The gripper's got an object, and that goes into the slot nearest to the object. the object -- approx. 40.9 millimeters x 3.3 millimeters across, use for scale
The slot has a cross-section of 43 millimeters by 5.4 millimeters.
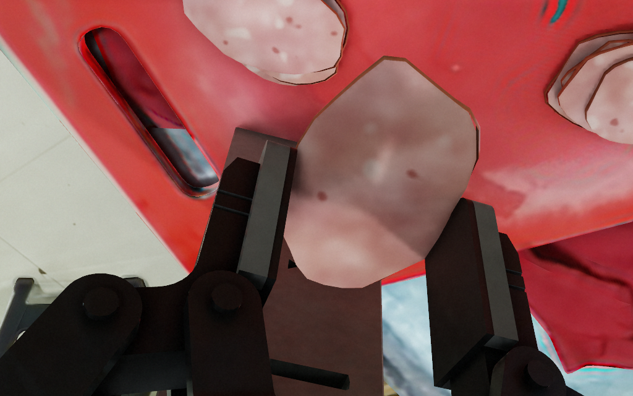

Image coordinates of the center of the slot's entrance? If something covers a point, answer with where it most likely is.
[278, 368]

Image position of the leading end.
[333, 284]

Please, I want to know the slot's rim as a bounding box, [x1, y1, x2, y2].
[205, 346, 349, 389]

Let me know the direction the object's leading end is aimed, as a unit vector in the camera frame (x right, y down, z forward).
[-0.25, 0.75, 0.61]

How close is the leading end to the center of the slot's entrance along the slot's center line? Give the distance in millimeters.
37.0 mm

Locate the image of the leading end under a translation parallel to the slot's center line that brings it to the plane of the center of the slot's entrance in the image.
[300, 367]

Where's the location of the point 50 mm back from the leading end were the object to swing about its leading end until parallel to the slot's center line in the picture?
[397, 126]

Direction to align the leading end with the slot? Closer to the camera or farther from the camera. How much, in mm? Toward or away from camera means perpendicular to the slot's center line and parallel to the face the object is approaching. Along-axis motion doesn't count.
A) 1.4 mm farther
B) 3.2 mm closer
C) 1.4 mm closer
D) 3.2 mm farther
B

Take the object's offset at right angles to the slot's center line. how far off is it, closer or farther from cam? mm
farther, 3.2 mm

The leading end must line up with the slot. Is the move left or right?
Left

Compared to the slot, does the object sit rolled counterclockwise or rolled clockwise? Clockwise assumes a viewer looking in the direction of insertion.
Counterclockwise

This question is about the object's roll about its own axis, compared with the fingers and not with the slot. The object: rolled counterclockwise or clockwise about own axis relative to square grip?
Counterclockwise

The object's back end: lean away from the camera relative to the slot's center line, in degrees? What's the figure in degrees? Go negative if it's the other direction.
1.1
